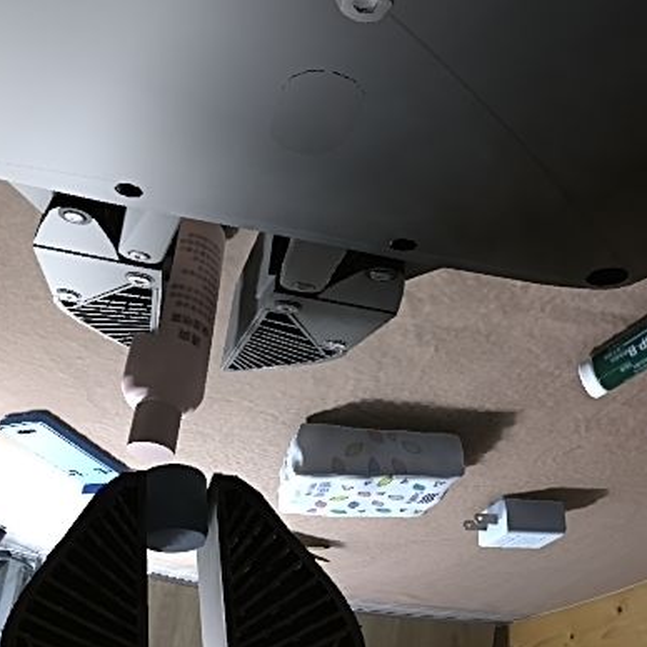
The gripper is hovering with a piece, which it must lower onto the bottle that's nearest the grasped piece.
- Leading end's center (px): (171, 479)
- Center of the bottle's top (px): (150, 452)
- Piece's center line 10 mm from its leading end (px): (173, 519)
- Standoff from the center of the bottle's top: 8.1 mm
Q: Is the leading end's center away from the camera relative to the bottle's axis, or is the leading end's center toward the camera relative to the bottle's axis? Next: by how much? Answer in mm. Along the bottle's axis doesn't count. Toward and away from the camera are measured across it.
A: 6.3 mm toward
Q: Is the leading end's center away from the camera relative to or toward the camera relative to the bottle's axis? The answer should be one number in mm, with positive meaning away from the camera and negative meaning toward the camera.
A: -6.3
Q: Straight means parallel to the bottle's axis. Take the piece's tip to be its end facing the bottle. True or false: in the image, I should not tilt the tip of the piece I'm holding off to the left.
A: True
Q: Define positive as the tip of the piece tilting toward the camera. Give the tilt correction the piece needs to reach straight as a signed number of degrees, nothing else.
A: 9
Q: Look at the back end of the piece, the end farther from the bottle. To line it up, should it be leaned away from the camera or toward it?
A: Away
